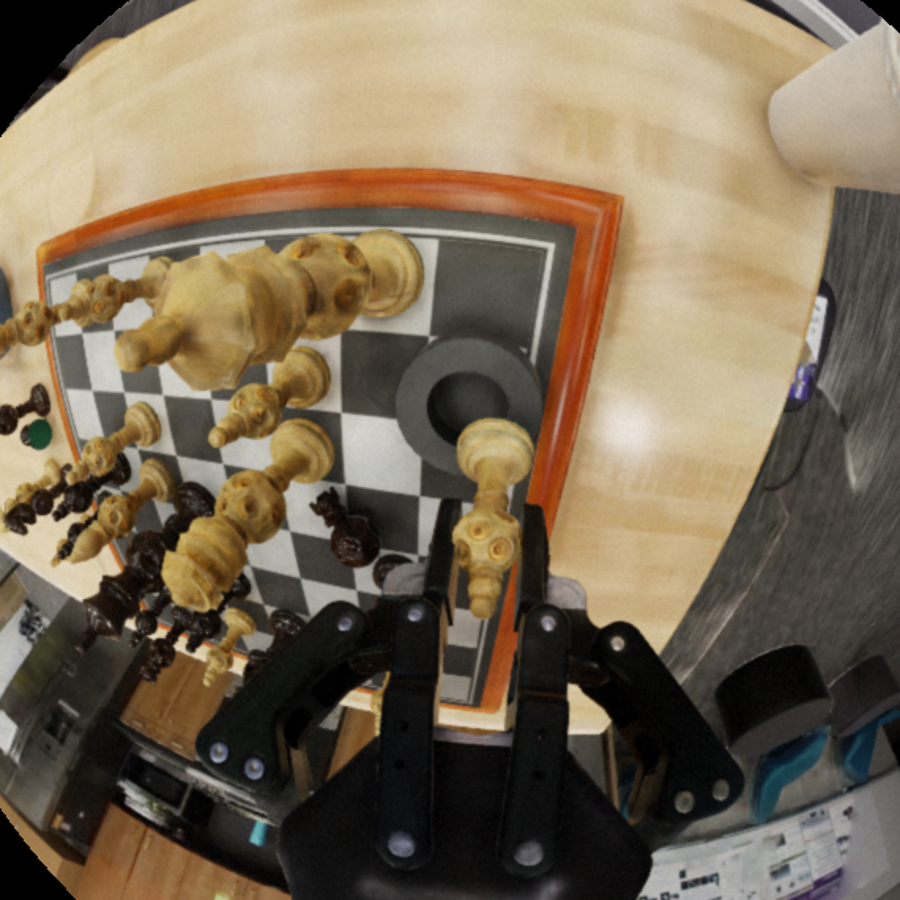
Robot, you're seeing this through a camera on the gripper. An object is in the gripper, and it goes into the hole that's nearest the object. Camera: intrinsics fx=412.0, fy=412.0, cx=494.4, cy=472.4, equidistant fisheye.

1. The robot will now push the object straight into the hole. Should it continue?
Not yet. Tilt the object's back end 3° left and 15° to the near side, pivoting on its leading end. Shift the object 0.013 m left and 0.008 m to the near side. Then slide it straight in.
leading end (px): (495, 446)
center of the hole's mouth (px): (467, 411)
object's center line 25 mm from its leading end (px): (491, 497)
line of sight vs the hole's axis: 23°
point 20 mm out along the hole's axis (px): (460, 433)
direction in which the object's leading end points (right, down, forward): [0.05, -0.72, 0.70]
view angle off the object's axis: 42°
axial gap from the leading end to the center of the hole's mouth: 0.010 m
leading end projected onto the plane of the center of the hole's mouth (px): (496, 435)
